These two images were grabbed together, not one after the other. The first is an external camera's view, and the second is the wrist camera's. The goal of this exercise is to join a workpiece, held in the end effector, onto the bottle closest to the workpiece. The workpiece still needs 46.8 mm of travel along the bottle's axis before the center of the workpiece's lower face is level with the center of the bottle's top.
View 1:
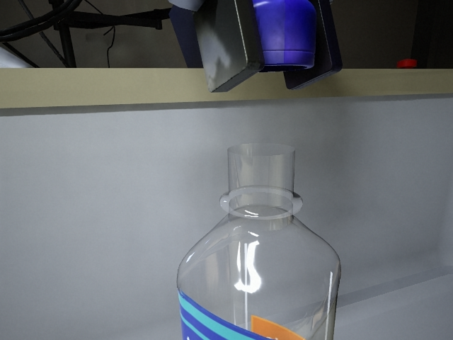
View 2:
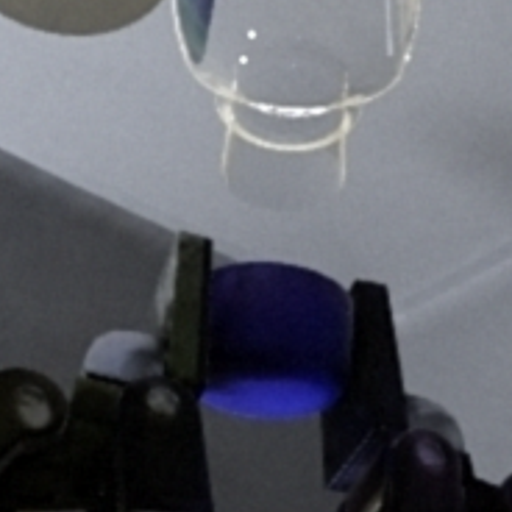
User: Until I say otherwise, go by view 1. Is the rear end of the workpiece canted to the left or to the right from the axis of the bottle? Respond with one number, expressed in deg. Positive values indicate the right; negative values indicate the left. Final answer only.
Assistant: 0
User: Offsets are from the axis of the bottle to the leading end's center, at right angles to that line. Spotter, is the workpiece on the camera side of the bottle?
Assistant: Yes
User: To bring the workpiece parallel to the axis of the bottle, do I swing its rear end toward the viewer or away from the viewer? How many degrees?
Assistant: 0 degrees
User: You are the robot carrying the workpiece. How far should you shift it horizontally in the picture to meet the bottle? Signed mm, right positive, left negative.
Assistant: -2.2 mm
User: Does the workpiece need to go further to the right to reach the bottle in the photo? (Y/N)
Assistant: N
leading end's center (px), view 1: [267, 69]
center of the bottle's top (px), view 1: [260, 194]
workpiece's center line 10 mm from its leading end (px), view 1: [267, 37]
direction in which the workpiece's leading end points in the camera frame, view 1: [0.03, 0.96, 0.27]
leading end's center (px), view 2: [271, 301]
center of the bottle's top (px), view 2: [288, 109]
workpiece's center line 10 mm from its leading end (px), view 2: [266, 348]
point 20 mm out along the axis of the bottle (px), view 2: [282, 181]
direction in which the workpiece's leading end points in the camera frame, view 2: [0.13, -0.69, 0.71]
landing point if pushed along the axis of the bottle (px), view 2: [287, 116]
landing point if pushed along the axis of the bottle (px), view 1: [266, 195]
